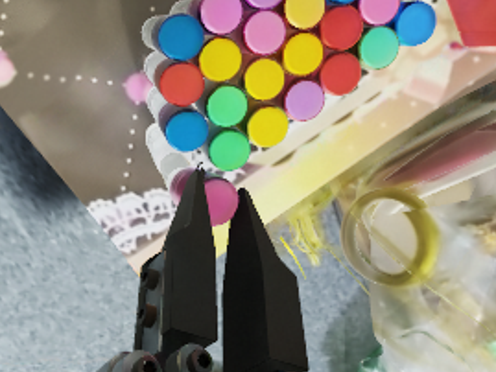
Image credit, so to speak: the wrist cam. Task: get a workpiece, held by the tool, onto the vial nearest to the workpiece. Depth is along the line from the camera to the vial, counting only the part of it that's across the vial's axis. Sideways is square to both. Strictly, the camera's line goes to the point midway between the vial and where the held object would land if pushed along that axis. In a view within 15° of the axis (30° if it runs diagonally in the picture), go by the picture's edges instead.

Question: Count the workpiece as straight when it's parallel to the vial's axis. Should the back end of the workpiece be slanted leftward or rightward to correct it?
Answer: It should be slanted leftward.

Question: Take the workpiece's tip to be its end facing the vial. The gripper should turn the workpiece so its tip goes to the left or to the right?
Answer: So the tip goes to the right.

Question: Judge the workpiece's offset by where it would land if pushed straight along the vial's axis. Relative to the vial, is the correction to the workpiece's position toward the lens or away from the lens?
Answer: Toward the lens

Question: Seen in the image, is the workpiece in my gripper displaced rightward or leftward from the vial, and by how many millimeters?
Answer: Rightward, 1.7 mm

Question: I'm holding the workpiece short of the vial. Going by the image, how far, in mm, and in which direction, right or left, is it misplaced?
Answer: 1.7 mm, right

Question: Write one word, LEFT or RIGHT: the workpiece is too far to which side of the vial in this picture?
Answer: RIGHT
